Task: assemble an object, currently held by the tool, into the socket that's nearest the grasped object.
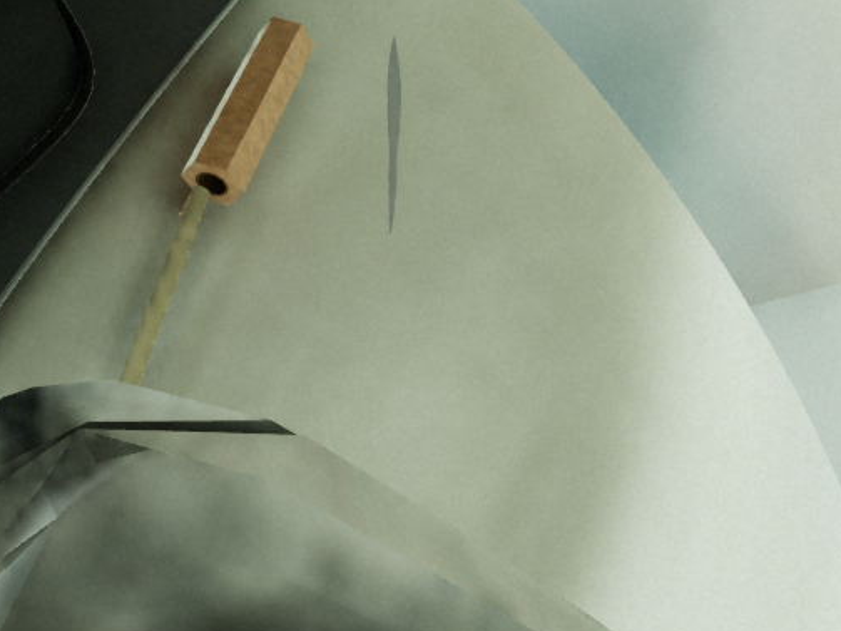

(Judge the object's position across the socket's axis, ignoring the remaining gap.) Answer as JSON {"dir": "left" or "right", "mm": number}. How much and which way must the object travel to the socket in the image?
{"dir": "right", "mm": 2}
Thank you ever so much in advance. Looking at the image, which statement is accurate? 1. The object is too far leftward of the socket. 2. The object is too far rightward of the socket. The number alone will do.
1
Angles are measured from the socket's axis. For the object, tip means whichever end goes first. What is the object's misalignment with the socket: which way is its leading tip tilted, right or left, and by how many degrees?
Left, 5 degrees
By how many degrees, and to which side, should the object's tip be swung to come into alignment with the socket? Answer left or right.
5 degrees, right
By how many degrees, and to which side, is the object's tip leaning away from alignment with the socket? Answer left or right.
5 degrees, left
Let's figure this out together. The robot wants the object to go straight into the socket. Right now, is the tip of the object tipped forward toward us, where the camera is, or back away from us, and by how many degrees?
Forward toward us, 5 degrees.
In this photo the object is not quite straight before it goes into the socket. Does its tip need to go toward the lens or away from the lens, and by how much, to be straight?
Away from the lens, 5°
